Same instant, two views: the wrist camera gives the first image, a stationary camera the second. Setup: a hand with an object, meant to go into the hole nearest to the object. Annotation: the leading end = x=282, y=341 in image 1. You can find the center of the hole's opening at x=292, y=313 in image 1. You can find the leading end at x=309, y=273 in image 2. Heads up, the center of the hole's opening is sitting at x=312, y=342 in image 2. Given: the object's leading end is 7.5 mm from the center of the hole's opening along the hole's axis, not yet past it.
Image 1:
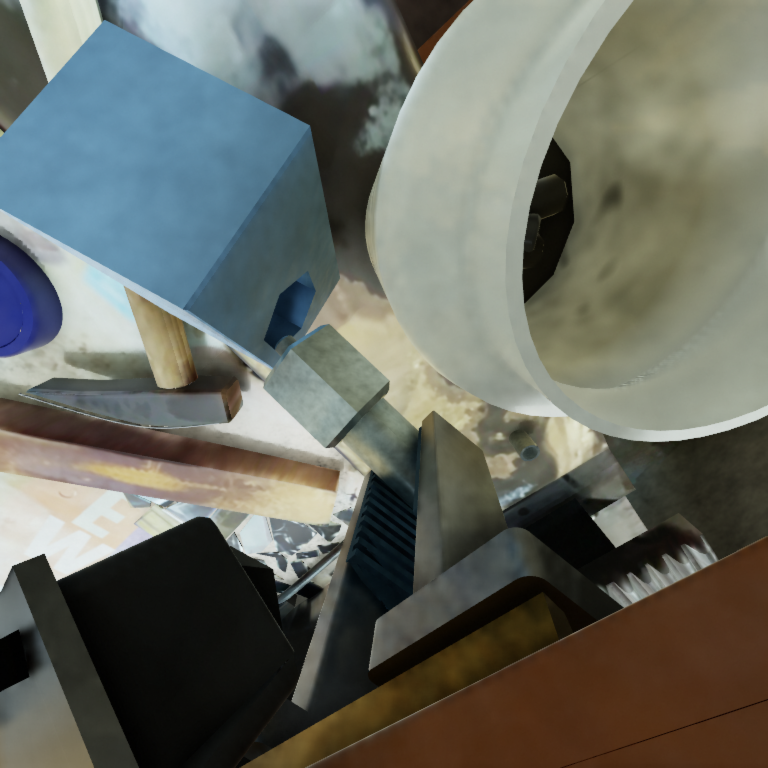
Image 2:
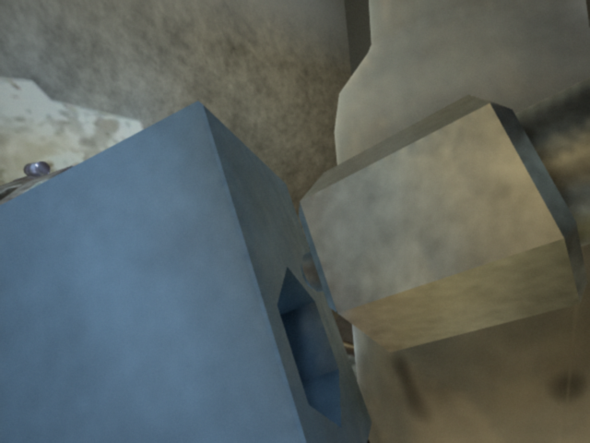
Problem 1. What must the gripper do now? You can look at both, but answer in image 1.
Swing the object's rear end 15° up in the image, pivoting on its leading end. Shift the object 11.3 mm up in the image and 14.7 mm farther from the camera. Then push it straight in.
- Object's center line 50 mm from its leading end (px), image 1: x=383, y=438
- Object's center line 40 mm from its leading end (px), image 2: x=534, y=183
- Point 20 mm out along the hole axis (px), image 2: x=397, y=312
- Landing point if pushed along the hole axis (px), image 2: x=275, y=287
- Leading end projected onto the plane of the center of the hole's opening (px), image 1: x=263, y=332
